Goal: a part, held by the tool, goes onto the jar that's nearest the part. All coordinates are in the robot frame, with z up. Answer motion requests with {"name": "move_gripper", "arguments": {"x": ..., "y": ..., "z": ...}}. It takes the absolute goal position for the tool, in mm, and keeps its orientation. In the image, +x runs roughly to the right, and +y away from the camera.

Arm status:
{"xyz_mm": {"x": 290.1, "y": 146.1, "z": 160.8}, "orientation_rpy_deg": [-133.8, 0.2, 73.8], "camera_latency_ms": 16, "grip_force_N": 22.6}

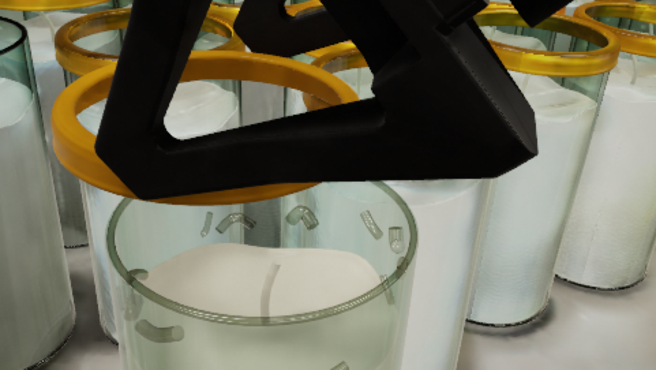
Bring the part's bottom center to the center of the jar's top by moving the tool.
{"name": "move_gripper", "arguments": {"x": 304.2, "y": 119.4, "z": 151.6}}
